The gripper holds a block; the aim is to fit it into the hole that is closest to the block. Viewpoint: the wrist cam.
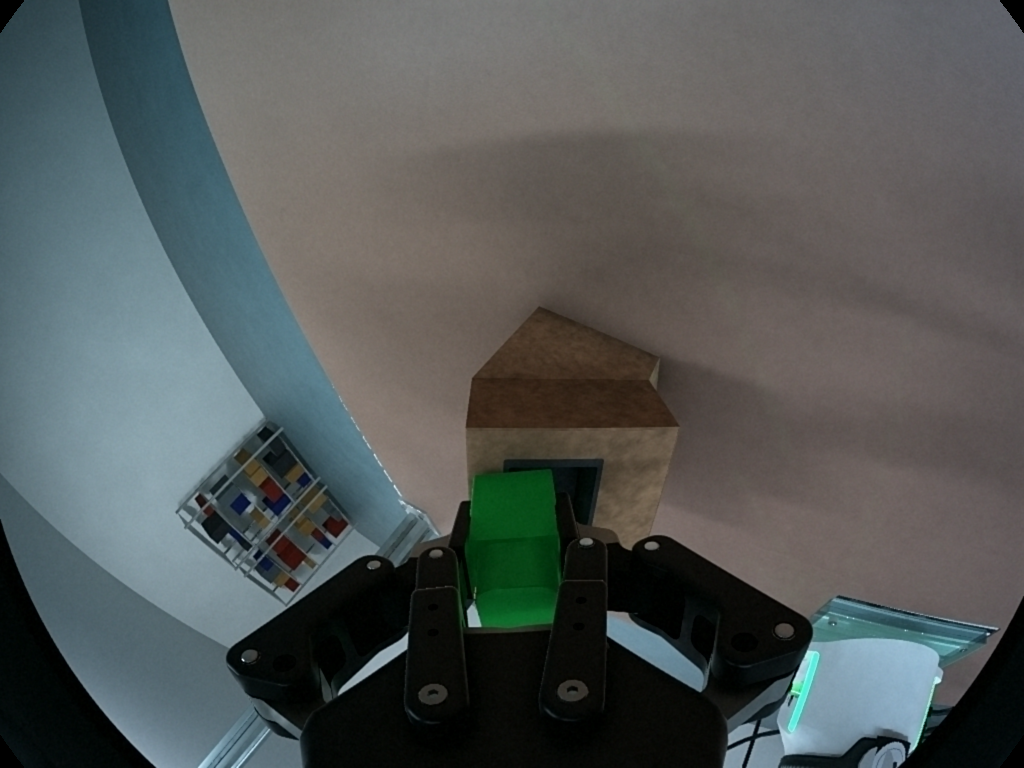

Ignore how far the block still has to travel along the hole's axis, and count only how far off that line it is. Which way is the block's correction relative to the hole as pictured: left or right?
Right

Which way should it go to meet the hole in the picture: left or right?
Right

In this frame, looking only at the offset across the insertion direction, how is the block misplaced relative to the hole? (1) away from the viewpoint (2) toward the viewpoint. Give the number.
2

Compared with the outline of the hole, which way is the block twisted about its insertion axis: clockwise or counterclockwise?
It's twisted counterclockwise.

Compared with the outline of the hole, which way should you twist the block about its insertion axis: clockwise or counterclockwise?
Twist it clockwise.

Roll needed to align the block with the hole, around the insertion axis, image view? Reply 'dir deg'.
cw 6
